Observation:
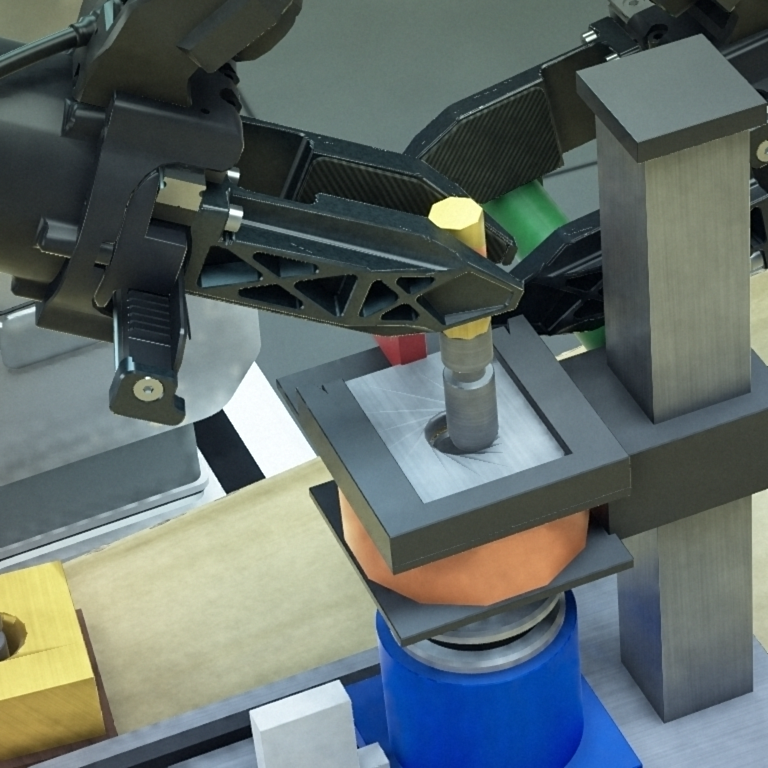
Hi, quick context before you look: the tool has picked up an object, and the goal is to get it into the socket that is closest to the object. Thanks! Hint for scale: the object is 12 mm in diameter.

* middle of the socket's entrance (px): x=461, y=430
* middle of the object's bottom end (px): x=473, y=438
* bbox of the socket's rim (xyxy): [426, 408, 495, 453]
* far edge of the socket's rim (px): x=459, y=408
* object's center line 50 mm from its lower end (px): x=460, y=269
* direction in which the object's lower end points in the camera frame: [0.08, 0.76, 0.64]
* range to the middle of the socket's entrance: 71.2 cm
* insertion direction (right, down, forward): [0.08, 0.77, 0.63]
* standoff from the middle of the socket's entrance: 0.9 mm
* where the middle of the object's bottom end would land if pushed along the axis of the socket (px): x=474, y=440
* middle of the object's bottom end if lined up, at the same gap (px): x=460, y=428
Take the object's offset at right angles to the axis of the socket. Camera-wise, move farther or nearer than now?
Farther
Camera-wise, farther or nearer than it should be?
Nearer
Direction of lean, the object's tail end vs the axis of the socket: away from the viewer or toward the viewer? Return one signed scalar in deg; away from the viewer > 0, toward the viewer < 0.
-1
